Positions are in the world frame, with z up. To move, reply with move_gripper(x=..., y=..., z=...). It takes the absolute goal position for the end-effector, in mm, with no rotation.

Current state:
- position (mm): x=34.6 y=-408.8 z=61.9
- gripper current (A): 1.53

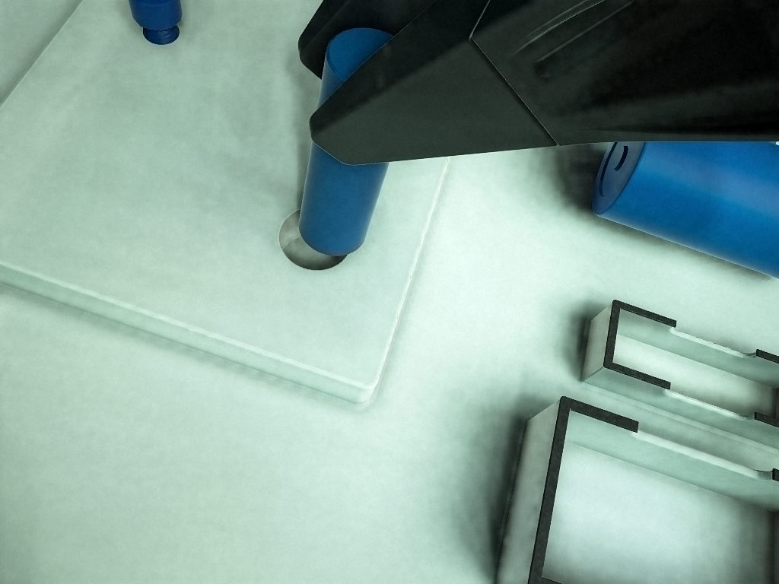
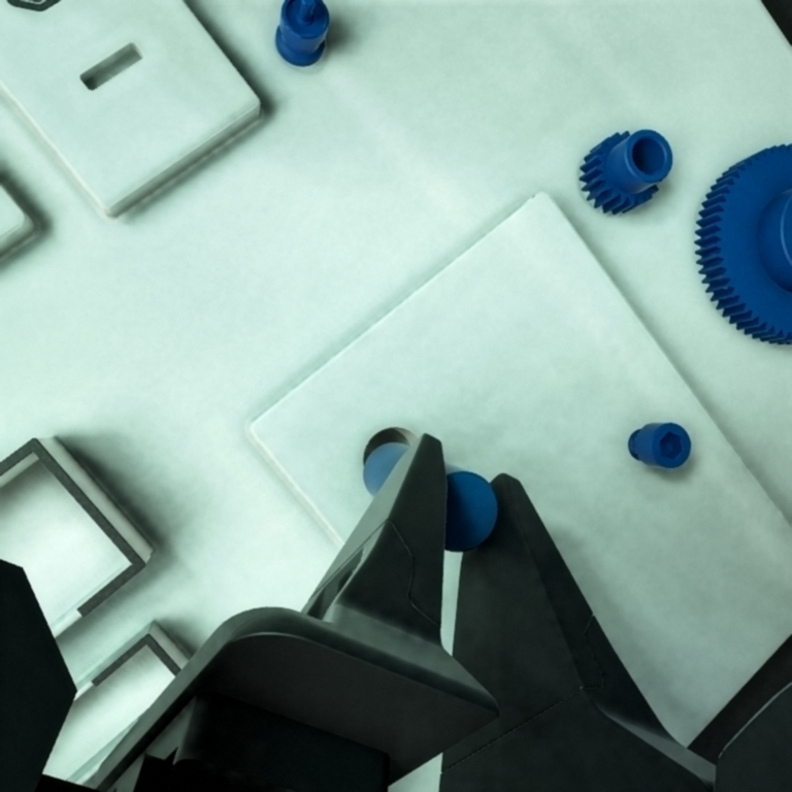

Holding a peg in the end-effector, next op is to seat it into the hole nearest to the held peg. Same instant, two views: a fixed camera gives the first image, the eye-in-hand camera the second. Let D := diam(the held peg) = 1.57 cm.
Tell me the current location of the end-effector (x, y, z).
x=34.6 y=-408.8 z=61.9
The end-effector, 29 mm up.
move_gripper(x=34.6, y=-408.8, z=90.9)
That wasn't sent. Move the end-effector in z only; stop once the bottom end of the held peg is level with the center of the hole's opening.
move_gripper(x=34.6, y=-408.8, z=57.5)
